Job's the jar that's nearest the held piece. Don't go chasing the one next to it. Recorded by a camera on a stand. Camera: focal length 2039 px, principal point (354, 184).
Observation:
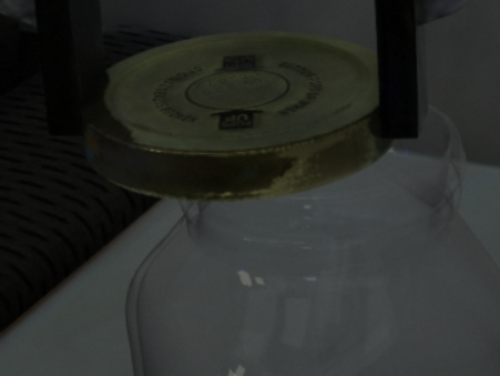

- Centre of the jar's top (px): (318, 135)
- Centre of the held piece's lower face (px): (242, 134)
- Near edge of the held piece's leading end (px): (241, 202)
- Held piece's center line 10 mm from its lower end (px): (239, 90)
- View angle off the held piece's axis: 67 deg
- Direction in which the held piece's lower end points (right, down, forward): [0.06, 0.90, 0.42]
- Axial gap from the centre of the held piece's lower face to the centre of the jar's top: 4 mm
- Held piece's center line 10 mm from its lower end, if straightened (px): (241, 90)
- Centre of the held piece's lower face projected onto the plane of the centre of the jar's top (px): (243, 150)
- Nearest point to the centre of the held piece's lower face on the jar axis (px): (318, 119)
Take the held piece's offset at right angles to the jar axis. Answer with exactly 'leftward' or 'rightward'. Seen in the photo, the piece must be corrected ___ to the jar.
rightward
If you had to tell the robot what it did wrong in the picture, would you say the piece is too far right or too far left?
I'd say it's too far left.
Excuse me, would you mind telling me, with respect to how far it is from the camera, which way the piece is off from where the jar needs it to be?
Too near the camera
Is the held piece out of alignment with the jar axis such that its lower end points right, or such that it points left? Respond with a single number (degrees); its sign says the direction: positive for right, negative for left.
3
